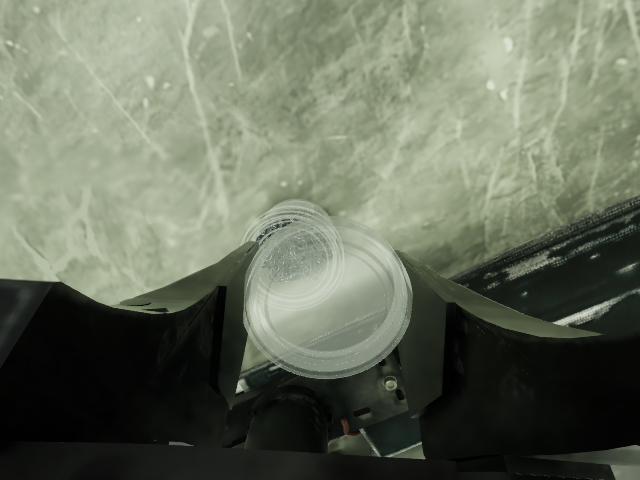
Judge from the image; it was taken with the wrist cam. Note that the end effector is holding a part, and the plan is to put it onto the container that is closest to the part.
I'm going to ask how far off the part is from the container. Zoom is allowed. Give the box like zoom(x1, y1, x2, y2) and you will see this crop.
zoom(200, 80, 460, 340)
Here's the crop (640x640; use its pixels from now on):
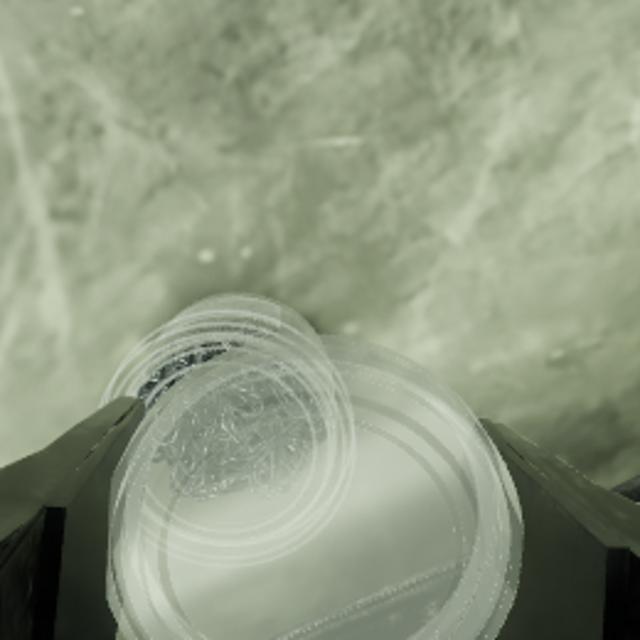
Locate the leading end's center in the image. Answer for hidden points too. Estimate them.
(309, 522)
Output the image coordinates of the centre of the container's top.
(224, 451)
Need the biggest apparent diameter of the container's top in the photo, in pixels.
217
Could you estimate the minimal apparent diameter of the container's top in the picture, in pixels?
200
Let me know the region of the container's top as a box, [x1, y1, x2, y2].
[117, 346, 332, 548]
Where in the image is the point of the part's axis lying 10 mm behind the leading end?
(311, 554)
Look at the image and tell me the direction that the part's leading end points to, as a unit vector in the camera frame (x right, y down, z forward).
[0.00, -0.30, 0.95]
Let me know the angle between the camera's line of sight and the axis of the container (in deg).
22
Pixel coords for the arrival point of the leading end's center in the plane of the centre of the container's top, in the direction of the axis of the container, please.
(305, 398)
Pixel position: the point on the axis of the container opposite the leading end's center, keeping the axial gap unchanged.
(193, 594)
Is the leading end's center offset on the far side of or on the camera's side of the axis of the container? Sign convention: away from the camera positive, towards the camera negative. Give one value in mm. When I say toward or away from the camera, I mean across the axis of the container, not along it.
-14.3
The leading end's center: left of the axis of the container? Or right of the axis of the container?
Right
